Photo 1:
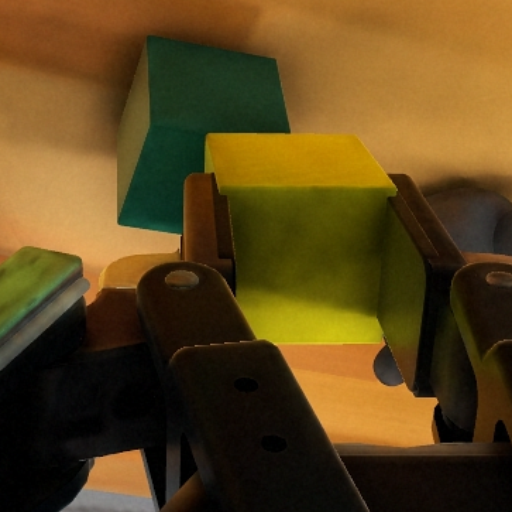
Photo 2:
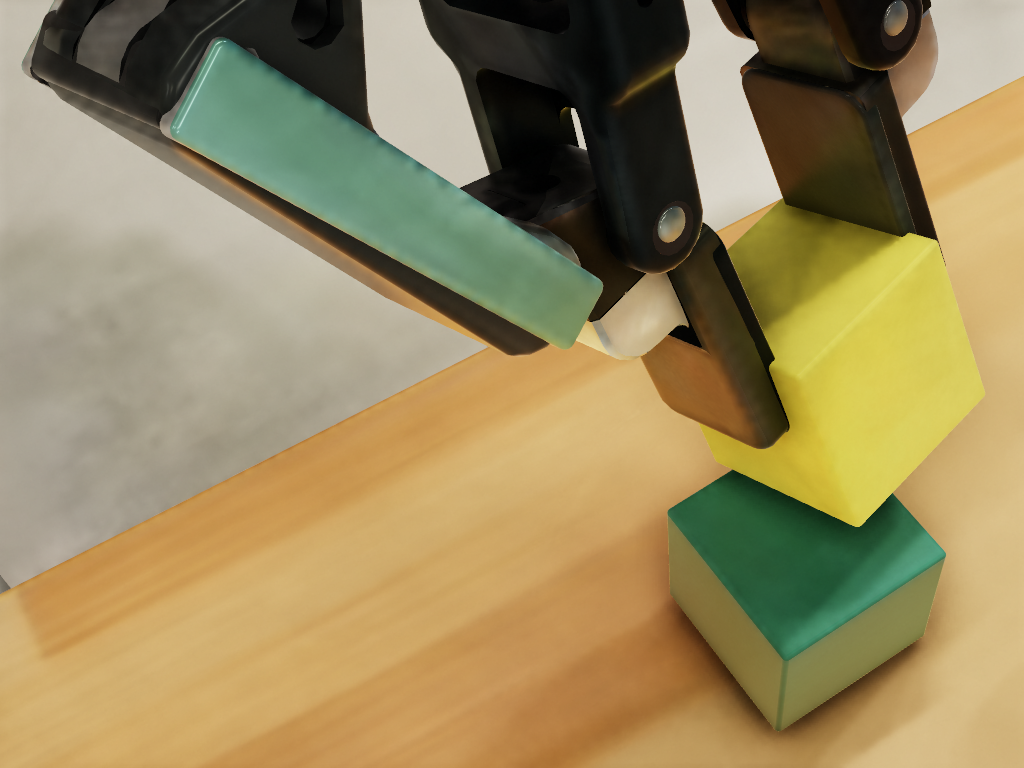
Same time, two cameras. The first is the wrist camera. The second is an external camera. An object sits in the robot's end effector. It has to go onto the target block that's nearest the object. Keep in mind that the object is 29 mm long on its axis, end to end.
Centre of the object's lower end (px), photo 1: (277, 203)
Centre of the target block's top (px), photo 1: (203, 189)
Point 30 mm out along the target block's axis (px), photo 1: (214, 308)
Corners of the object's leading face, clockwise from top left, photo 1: (205, 132), (356, 133), (345, 271), (200, 270)
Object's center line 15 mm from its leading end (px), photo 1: (289, 234)
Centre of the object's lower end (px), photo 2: (848, 430)
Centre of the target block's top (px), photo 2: (804, 531)
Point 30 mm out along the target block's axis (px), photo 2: (816, 426)
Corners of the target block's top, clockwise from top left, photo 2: (663, 509), (822, 410), (950, 553), (785, 662)
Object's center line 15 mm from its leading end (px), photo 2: (819, 355)
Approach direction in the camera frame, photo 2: [0.09, 0.53, 0.84]
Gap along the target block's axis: 7.5 mm
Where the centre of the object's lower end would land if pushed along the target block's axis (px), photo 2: (844, 455)
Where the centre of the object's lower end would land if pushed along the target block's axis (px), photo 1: (272, 176)
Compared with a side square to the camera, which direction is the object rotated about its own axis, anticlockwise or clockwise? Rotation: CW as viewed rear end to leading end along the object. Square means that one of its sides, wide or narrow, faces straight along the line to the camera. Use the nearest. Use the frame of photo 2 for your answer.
Anticlockwise
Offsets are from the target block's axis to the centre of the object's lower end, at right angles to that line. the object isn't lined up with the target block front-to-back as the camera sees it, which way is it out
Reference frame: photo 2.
back, away from the camera
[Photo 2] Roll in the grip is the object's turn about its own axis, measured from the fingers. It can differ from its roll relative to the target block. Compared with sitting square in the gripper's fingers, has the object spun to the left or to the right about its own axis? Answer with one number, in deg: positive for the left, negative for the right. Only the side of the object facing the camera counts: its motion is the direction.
0.7
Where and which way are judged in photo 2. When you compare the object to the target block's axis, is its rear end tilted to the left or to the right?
Left
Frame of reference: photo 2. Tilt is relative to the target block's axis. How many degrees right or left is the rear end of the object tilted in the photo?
21.0° left.
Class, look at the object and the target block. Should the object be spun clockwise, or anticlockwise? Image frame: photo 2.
clockwise
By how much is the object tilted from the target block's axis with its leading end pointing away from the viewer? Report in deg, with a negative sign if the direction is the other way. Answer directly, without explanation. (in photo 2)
-13.7
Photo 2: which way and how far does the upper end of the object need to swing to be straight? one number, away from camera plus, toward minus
-13.7°
